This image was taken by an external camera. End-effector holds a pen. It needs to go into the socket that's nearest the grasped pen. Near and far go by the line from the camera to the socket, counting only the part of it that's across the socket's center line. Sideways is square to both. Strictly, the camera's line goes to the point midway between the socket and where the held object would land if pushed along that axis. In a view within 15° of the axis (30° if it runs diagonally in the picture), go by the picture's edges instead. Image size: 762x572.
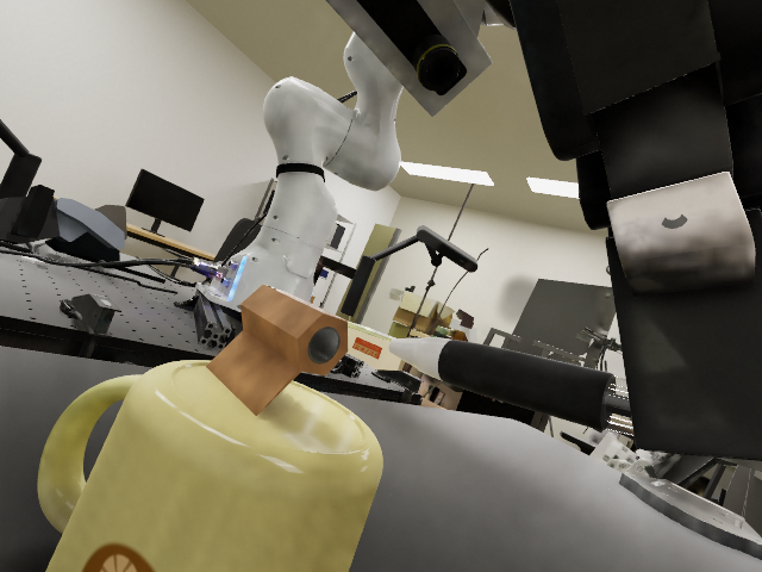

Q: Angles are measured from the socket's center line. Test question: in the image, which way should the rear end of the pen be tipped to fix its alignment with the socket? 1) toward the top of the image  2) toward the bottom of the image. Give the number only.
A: 2
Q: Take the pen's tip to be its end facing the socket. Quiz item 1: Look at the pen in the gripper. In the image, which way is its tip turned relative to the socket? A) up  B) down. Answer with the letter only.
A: B
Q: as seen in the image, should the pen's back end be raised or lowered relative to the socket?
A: it should be lowered.
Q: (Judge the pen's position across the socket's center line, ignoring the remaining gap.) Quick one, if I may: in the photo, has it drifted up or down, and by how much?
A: Up, 9.4 mm
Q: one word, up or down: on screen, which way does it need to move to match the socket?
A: down
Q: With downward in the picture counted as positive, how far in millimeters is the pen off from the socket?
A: -9.4 mm
